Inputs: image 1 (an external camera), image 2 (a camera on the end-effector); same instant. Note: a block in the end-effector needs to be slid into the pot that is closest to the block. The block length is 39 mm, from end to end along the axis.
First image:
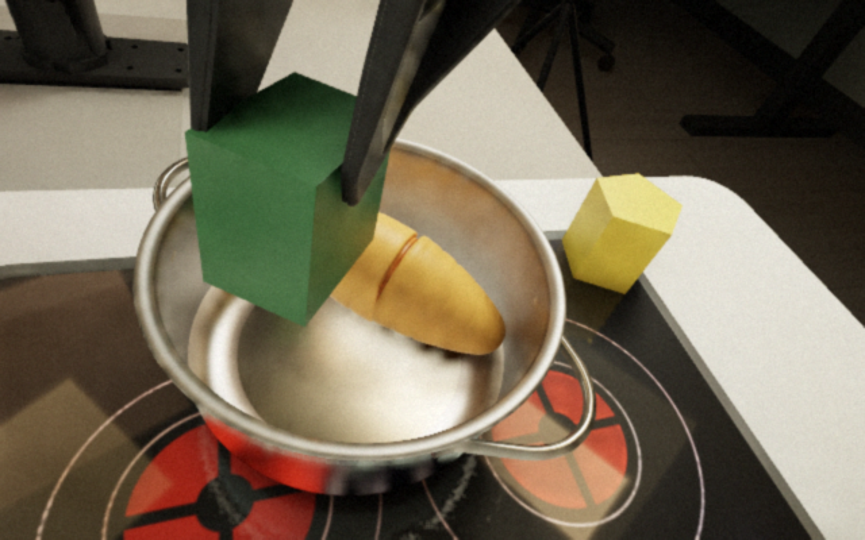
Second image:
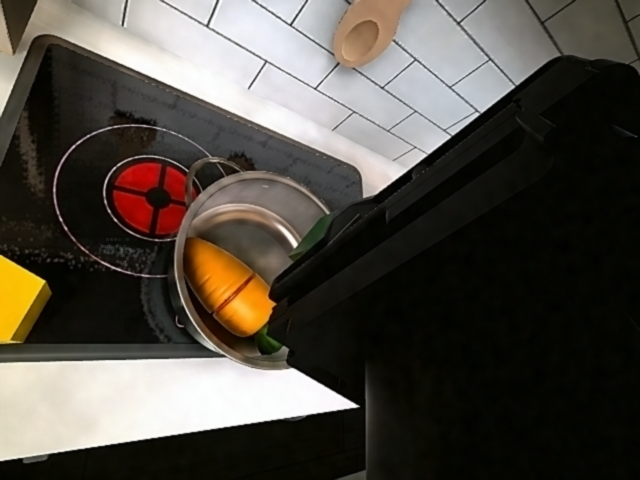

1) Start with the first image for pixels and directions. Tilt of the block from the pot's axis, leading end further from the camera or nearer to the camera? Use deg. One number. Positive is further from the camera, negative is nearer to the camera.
-5
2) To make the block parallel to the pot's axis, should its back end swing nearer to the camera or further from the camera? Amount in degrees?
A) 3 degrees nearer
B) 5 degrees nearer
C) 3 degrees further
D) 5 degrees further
B
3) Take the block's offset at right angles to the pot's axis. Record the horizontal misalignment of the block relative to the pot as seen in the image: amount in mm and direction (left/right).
19.2 mm left
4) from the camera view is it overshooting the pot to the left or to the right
to the left
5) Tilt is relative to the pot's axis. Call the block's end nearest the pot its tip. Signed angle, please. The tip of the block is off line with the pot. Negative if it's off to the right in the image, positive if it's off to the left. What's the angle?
2°
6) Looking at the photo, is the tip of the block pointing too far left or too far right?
It's pointing too far left.
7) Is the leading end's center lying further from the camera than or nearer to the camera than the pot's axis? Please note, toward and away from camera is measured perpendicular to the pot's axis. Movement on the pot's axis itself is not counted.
nearer
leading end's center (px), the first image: [296, 258]
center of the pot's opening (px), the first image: [368, 251]
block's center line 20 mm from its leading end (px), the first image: [299, 195]
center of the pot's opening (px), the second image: [281, 262]
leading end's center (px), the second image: [318, 251]
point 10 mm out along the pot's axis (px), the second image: [290, 259]
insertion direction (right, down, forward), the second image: [-0.59, 0.27, 0.76]
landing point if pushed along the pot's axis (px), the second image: [310, 254]
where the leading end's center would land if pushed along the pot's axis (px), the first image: [296, 281]
